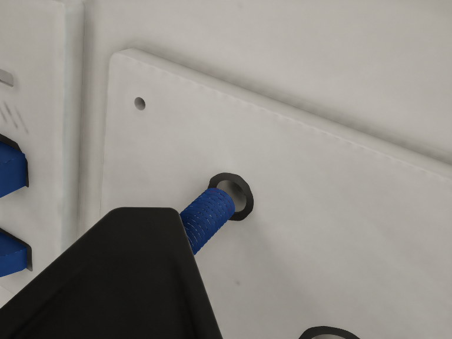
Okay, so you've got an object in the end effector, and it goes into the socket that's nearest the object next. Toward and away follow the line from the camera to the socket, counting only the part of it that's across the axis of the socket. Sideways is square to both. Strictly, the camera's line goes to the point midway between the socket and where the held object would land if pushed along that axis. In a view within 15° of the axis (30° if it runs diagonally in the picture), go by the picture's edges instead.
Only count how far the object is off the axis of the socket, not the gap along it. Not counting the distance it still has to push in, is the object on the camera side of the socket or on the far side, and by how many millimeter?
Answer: On the camera side, 4.5 mm.
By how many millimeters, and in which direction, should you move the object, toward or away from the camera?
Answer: 4.5 mm away from the camera
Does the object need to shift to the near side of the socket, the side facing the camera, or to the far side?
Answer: far
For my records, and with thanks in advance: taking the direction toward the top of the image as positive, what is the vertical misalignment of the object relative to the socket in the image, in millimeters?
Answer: +0.6 mm
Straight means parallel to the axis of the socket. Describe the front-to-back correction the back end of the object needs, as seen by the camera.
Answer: Leaning toward the camera
